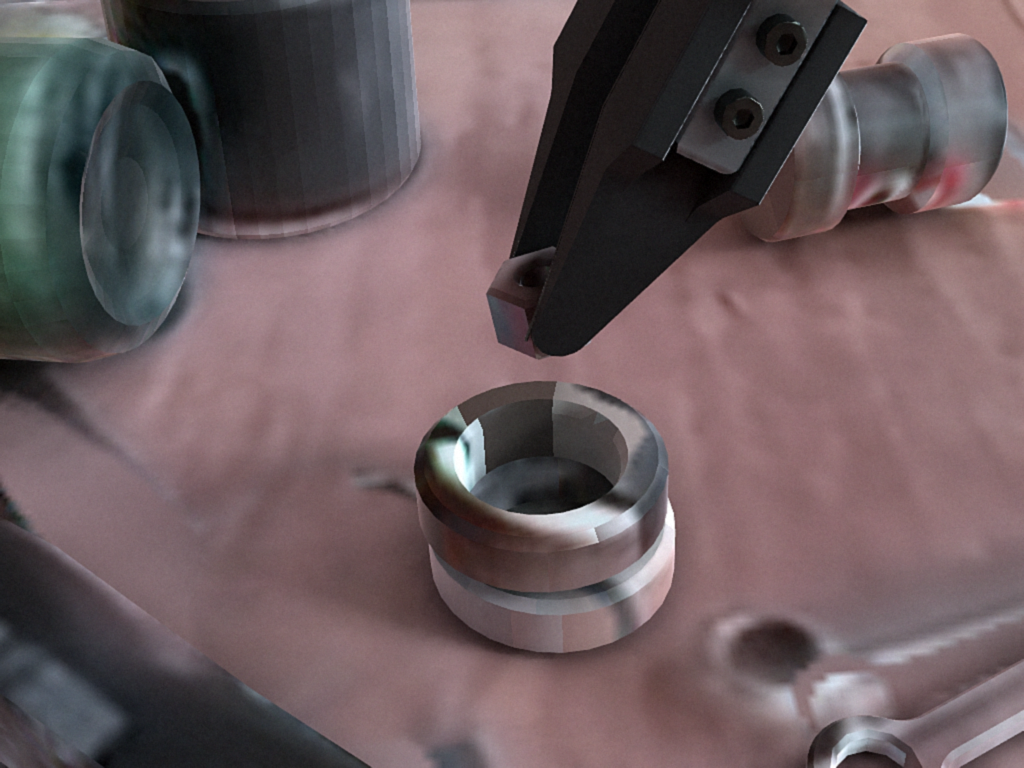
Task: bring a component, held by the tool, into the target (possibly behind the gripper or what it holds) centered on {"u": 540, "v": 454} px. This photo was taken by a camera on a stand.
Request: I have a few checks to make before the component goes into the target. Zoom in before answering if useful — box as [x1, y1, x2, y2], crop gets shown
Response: [360, 180, 780, 600]
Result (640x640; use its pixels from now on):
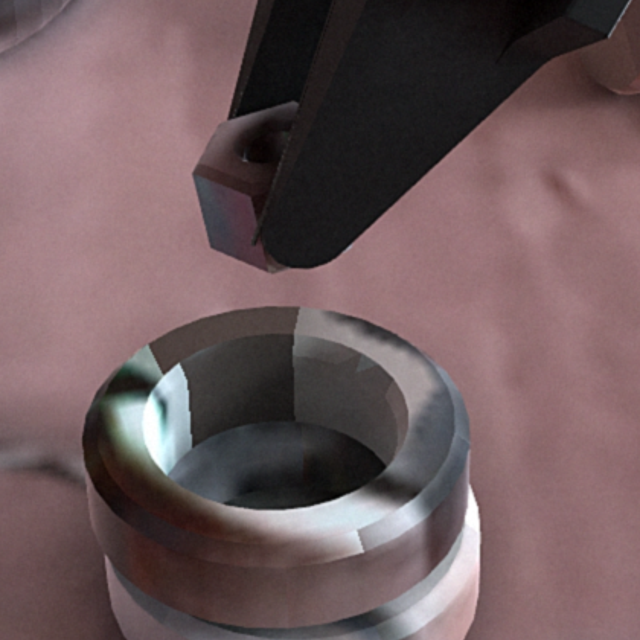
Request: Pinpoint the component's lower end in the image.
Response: [292, 230]
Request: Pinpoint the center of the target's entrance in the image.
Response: [275, 418]
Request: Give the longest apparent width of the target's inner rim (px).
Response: 259 px
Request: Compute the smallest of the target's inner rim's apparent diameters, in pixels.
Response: 172 px
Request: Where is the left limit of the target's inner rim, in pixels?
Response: [144, 422]
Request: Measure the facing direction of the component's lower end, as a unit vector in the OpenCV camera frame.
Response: [0.20, 0.81, 0.56]
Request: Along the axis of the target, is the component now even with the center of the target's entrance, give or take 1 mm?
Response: No
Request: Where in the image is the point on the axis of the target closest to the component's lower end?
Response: [270, 274]
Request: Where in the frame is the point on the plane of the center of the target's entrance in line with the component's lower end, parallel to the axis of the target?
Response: [296, 373]
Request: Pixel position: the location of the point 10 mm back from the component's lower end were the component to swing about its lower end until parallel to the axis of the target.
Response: [290, 143]
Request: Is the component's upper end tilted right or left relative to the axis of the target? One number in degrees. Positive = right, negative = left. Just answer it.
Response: -9.2
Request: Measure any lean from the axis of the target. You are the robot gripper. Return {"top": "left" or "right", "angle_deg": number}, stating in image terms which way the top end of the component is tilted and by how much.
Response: {"top": "left", "angle_deg": 9.2}
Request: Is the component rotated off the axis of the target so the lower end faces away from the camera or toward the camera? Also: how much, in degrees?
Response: Toward, 4.2 degrees
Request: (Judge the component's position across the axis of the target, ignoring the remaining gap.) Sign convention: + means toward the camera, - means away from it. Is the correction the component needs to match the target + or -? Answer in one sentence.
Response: The correction is +.
